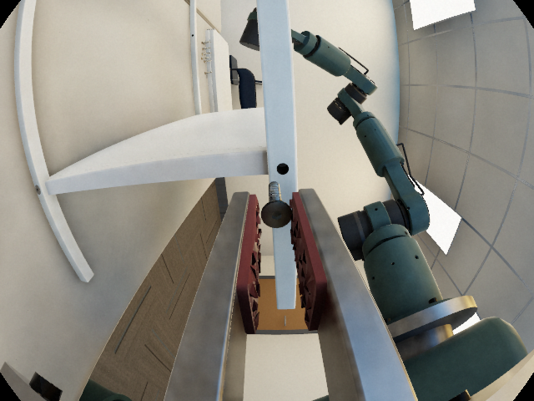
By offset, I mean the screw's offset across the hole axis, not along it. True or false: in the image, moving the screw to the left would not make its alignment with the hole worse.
False
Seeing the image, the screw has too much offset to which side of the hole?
The left
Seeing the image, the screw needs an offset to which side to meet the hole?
The right
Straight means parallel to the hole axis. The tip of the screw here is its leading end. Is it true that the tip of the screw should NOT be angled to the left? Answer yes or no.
yes
